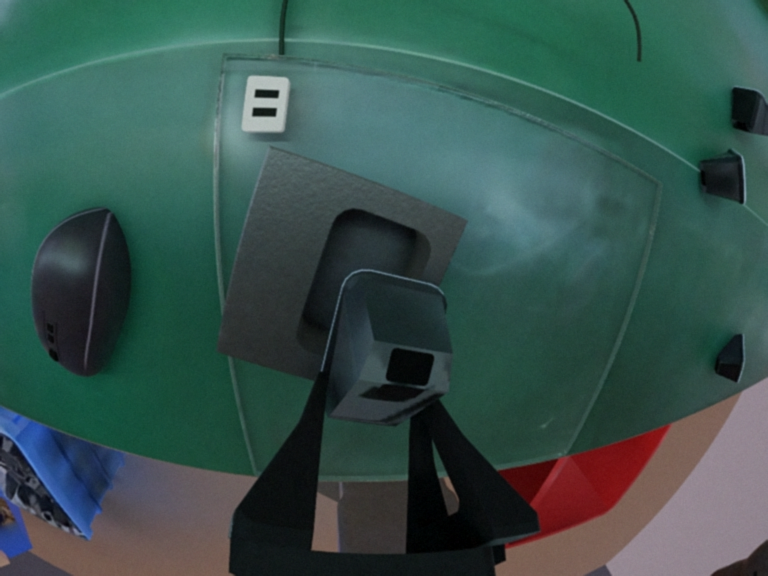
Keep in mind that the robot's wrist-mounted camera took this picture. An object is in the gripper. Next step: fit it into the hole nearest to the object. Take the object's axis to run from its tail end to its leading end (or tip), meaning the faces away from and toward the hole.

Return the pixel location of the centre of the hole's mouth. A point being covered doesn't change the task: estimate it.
(361, 294)
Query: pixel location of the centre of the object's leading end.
(377, 348)
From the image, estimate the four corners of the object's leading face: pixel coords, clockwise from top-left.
(347, 263), (450, 287), (400, 411), (314, 399)
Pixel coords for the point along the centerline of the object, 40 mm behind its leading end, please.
(389, 409)
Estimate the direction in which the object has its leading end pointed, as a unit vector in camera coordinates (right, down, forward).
[-0.12, -0.37, 0.92]
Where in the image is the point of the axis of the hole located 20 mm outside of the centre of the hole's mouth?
(365, 313)
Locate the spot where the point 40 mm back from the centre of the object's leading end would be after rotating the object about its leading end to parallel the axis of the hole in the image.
(392, 407)
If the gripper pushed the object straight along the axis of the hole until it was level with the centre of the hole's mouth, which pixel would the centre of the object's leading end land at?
(374, 337)
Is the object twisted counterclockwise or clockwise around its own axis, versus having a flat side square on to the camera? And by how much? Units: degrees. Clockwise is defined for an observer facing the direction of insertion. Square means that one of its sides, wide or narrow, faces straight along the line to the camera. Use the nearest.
clockwise, 25°
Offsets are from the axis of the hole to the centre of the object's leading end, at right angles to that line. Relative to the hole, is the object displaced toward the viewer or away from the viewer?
Away from the viewer
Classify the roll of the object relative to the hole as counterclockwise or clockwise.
counterclockwise
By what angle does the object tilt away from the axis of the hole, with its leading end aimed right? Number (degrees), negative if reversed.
1
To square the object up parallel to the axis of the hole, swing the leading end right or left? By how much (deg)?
left, 1°
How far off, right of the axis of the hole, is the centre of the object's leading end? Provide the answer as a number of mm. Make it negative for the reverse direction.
1.8
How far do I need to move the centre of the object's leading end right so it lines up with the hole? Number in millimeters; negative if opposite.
-1.8
